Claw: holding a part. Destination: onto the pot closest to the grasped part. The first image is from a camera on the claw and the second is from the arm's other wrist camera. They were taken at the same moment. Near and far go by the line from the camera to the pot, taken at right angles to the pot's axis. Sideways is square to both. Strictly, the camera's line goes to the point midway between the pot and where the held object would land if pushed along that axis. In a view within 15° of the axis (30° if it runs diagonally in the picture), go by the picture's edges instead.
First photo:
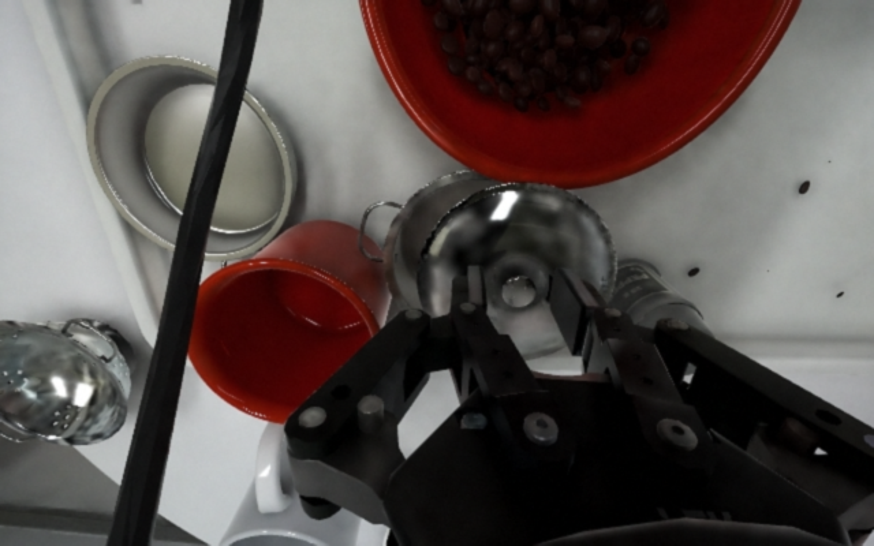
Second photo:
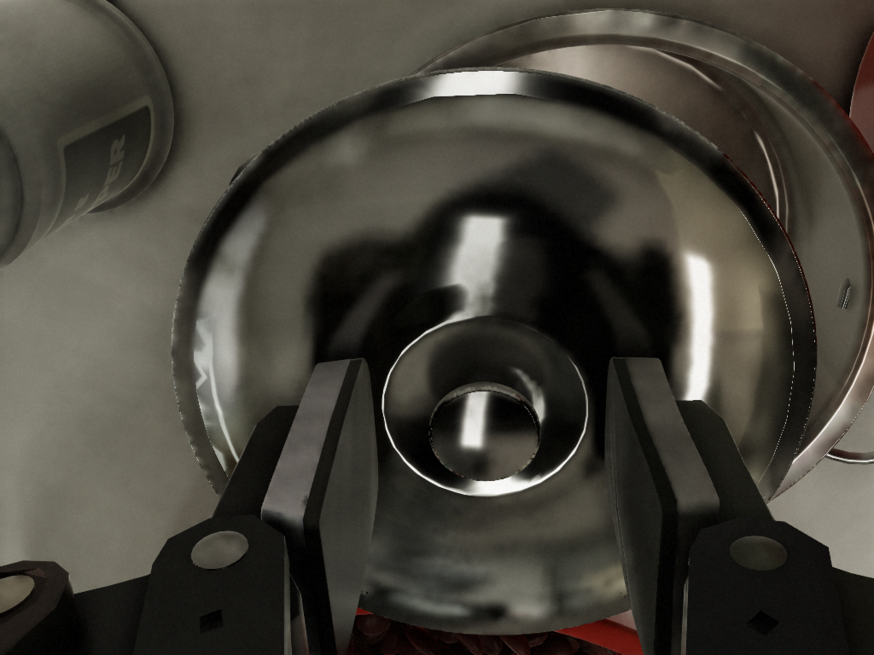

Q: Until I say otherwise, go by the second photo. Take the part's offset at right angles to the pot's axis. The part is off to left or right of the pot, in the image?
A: Left

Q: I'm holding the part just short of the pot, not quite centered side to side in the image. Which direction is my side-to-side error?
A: Leftward.

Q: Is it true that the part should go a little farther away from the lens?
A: No

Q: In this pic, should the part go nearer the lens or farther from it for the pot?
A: Nearer

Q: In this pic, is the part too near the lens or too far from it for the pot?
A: Too far
